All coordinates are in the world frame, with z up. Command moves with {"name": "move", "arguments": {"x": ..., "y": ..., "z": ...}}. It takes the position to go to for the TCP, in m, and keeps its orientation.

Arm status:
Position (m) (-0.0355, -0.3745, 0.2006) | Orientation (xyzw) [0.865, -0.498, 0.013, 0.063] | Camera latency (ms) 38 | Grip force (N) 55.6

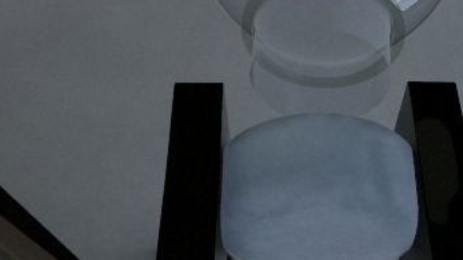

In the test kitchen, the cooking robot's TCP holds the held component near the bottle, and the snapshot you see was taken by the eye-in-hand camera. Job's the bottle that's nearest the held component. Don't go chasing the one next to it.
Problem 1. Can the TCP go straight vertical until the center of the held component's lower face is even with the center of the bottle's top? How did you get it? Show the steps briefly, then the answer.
Now at (-0.0355, -0.3745, 0.2006)
Move by (0.0000, 0.0000, -0.0148)
x: -0.0355 + 0.0000 = -0.0355
y: -0.3745 + 0.0000 = -0.3745
z: 0.2006 - 0.0148 = 0.1858
Answer: {"name": "move", "arguments": {"x": -0.0355, "y": -0.3745, "z": 0.1858}}
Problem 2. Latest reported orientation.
[0.865, -0.498, 0.013, 0.063]
